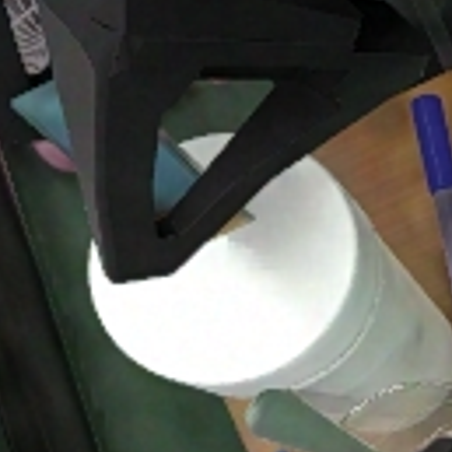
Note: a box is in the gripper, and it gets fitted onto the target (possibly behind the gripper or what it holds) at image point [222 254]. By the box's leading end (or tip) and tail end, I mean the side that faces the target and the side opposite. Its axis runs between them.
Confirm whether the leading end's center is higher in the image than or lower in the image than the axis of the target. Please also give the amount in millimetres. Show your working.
Leading end at [166, 181], target at [222, 254]
Gap along the axis ≈ 31.7 mm
Pushed straight on, it lands at [220, 220]
Its miss has a component of 33.6 px up in the image
Scale that way ≈ 3.58 px/mm
Offset = 33.6 / 3.58 = 9.4 mm
Answer: higher, 9.4 mm

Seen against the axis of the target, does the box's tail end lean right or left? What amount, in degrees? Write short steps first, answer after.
Leading end at [166, 181]
10 mm back along its center line: [145, 167]
If it were straight, that would be at [146, 166]
The difference has a component of 0.2 px left
At about 4.46 px/mm, that's 0.2 / 4.46 = 0.0 mm
Its tail end leans asin(0.0 / 10) = 0° that way
Answer: 0°

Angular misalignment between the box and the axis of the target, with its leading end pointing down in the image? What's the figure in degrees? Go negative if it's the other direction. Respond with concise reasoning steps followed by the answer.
Leading end at [166, 181]
10 mm back along its center line: [145, 167]
If it were straight, that would be at [146, 166]
The difference has a component of 1.2 px down in the image
At about 4.14 px/mm, that's 1.2 / 4.14 = 0.3 mm
Its tail end leans asin(0.3 / 10) = 2° that way, so its leading end points up in the image
Answer: -2
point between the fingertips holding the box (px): [82, 206]
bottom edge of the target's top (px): [208, 384]
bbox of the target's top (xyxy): [88, 132, 354, 383]
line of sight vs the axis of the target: 27°
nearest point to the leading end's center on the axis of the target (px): [168, 218]
